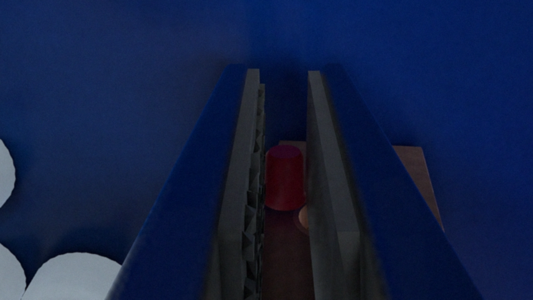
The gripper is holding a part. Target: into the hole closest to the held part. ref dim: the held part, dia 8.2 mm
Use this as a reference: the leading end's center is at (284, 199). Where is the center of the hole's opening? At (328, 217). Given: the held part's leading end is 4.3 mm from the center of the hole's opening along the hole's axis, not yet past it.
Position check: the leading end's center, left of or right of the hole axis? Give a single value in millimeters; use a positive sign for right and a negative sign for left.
-8.6
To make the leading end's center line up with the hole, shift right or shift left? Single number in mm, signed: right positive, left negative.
8.6
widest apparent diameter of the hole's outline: 61 px
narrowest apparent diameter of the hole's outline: 36 px
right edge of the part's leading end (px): (306, 199)
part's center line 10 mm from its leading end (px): (284, 151)
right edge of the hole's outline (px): (359, 218)
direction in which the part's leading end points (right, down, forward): [0.01, 0.90, 0.43]
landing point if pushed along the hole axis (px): (284, 217)
